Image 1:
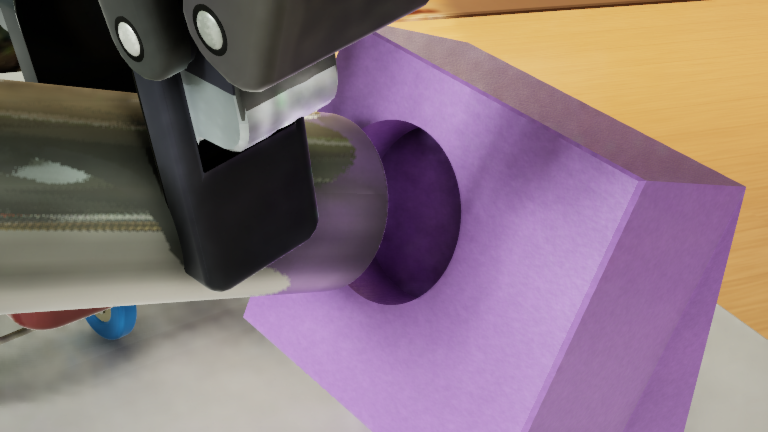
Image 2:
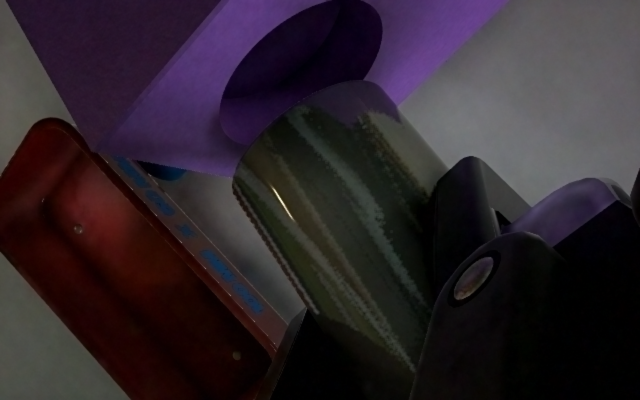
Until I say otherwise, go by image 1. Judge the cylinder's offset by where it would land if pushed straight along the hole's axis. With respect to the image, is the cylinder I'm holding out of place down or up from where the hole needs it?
up
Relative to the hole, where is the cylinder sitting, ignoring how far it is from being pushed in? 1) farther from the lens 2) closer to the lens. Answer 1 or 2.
1
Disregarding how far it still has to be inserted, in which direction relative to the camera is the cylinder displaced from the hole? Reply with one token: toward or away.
away
